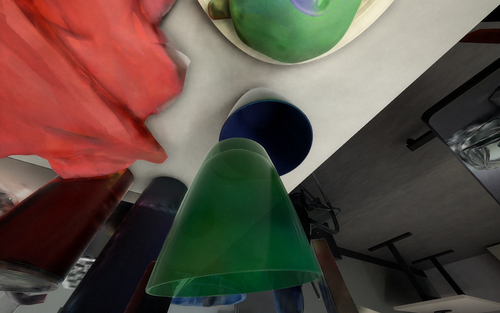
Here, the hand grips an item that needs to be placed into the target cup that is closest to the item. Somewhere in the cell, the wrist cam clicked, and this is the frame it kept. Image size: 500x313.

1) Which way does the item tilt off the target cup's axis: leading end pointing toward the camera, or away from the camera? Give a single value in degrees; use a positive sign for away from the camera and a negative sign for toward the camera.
-7.1
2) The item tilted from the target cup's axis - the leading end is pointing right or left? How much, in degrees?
Left, 3.3 degrees
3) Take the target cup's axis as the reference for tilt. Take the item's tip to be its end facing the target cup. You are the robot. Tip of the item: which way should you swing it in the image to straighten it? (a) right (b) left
a
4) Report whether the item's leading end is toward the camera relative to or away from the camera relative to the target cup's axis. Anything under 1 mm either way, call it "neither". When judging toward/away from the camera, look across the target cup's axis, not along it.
Away
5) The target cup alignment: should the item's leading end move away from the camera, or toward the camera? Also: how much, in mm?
Toward, 8.1 mm
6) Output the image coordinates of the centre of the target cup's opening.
(265, 146)
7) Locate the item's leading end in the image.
(237, 160)
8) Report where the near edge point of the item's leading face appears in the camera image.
(234, 136)
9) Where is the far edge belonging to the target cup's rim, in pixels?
(264, 177)
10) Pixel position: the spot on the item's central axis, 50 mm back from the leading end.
(239, 220)
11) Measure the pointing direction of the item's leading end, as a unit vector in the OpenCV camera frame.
[-0.08, -0.71, 0.70]
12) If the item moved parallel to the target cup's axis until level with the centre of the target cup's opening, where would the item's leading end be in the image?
(237, 154)
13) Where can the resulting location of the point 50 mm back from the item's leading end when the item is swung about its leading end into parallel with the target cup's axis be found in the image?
(233, 215)
